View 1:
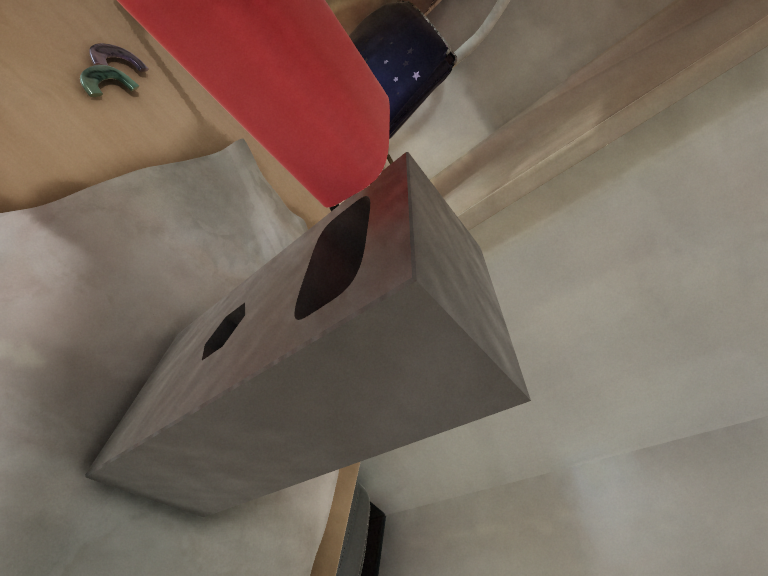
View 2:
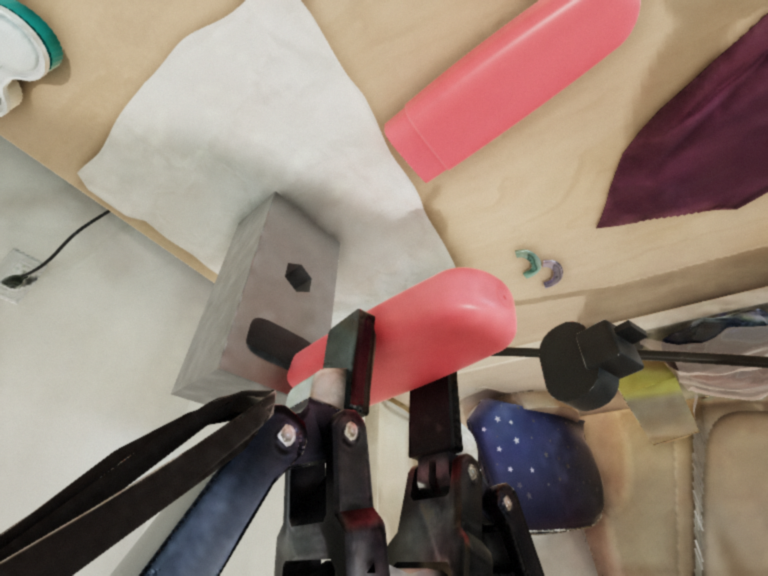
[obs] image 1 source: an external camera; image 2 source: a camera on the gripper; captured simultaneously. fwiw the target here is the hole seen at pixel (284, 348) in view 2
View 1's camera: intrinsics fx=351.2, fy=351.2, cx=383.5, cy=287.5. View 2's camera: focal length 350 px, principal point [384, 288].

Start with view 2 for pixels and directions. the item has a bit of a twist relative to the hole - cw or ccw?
cw

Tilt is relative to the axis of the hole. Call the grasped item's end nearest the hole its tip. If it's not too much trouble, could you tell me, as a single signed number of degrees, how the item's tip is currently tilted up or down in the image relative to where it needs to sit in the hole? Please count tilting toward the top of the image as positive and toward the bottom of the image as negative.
-4°

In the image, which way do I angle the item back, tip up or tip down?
Tip up

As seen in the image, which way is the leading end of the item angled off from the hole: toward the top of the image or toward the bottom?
bottom

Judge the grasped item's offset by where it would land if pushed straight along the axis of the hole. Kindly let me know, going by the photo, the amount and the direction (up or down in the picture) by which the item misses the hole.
Down, 24.8 mm

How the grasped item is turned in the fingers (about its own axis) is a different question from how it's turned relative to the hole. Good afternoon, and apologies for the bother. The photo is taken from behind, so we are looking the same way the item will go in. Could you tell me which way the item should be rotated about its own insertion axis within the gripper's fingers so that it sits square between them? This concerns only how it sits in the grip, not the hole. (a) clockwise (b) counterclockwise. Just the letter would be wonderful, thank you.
b

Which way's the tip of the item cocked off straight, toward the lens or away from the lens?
Away

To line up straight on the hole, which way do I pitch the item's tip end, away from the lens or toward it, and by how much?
Toward the lens, 12°

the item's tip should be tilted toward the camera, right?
yes

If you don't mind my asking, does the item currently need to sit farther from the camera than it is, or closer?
closer
